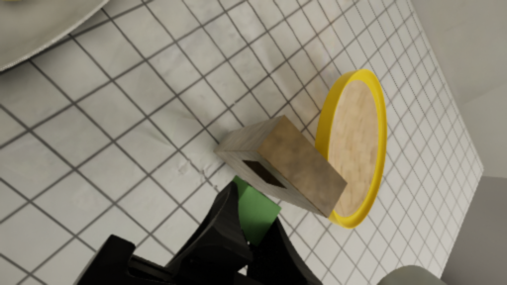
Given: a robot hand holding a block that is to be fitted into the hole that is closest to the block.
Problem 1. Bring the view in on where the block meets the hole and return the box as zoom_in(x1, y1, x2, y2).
zoom_in(200, 120, 320, 240)
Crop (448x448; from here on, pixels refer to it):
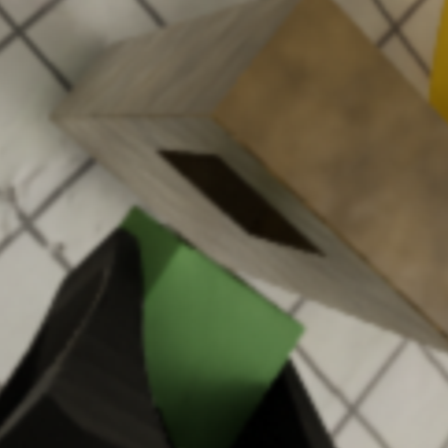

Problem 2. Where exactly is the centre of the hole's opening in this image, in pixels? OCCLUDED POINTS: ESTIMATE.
(234, 200)

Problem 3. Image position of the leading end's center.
(214, 261)

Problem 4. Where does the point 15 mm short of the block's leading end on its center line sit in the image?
(174, 320)

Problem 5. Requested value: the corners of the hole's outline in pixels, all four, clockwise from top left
(151, 148), (217, 154), (329, 259), (248, 235)

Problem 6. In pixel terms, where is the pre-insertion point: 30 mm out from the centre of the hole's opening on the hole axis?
(152, 311)

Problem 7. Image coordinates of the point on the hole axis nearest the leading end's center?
(197, 250)

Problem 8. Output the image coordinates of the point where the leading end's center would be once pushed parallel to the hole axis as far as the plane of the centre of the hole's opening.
(251, 209)

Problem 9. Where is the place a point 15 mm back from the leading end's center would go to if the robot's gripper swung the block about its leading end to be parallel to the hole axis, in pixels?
(172, 319)

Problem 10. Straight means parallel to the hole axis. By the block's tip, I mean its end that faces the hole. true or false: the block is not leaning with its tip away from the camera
true

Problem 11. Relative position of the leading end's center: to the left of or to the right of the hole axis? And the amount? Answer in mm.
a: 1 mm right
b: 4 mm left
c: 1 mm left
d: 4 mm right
d

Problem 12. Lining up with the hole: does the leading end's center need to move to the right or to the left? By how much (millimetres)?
4 mm left

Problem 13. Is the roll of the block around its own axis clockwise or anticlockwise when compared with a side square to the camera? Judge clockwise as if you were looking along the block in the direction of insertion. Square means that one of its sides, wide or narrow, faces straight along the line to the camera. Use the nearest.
Clockwise

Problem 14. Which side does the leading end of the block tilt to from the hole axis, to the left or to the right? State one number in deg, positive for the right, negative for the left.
-2

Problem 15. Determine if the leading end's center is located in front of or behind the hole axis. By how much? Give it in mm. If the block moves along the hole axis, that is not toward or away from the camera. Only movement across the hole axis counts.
Hard to tell from this view: probably between 7 mm in front and 9 mm behind. A closer look or another angle would help.
